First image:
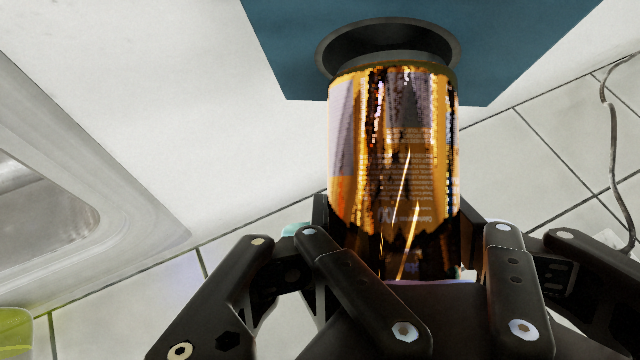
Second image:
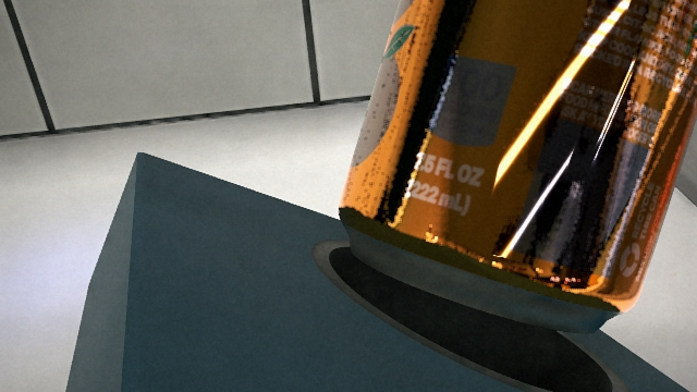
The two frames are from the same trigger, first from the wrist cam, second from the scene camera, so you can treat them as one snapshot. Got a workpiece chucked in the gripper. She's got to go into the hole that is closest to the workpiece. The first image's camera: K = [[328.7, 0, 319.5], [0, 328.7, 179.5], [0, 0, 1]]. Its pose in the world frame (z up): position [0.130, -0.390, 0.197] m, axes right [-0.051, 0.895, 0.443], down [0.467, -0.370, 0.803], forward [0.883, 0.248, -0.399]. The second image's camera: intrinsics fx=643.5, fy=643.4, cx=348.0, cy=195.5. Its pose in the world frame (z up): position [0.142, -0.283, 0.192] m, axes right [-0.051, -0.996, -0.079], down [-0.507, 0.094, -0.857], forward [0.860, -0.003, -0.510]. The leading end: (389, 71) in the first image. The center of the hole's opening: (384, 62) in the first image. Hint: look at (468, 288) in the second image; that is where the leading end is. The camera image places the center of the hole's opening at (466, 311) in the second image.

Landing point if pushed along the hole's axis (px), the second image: (458, 310)
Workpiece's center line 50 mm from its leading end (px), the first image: (390, 179)
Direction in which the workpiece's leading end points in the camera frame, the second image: [-0.29, 0.96, 0.04]
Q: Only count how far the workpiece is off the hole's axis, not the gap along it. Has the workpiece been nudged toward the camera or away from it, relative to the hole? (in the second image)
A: Toward it
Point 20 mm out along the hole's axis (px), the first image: (382, 103)
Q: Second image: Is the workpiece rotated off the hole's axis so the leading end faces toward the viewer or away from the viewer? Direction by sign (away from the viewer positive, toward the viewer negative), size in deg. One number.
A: -4
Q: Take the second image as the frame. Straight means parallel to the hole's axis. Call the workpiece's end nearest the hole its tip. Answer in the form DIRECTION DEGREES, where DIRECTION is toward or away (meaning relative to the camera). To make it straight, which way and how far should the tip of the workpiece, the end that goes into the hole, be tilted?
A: away 4
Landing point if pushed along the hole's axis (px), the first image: (389, 61)
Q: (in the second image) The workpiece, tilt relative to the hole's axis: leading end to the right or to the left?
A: Right
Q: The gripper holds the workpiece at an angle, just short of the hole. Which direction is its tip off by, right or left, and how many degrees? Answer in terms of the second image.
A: Right, 7 degrees
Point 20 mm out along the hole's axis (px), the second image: (508, 219)
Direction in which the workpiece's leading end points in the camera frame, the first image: [-0.01, -1.00, 0.03]
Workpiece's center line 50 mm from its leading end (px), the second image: (545, 39)
